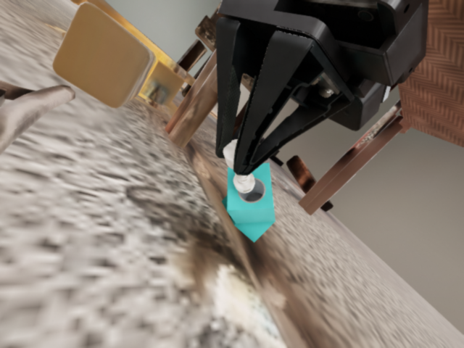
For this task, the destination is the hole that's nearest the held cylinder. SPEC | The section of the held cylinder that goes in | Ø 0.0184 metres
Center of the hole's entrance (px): [251, 190]
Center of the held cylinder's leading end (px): [245, 185]
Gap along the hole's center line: 4 mm
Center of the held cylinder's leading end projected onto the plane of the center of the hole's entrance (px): [245, 187]
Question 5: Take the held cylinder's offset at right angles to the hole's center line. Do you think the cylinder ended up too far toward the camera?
No
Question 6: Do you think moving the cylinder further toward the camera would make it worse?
No
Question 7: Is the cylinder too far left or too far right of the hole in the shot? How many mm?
Left, 4 mm
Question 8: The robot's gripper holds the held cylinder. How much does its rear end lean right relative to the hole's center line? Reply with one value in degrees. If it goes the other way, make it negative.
3
